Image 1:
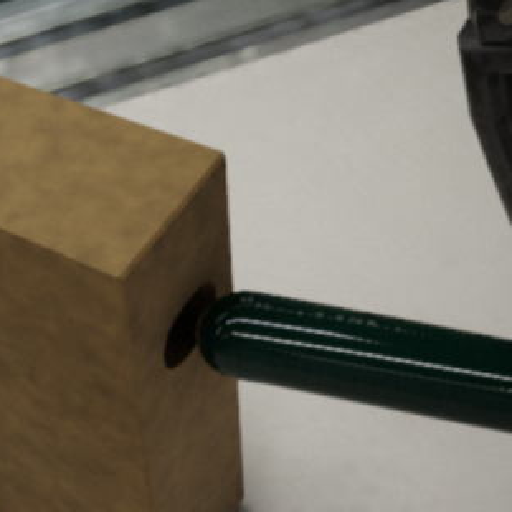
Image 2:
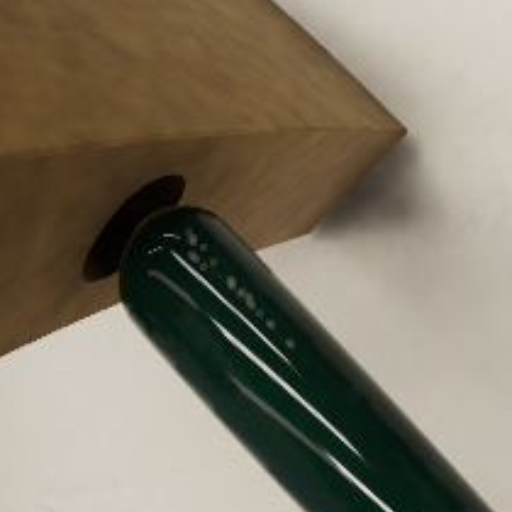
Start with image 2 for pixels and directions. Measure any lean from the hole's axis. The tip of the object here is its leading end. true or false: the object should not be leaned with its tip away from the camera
true
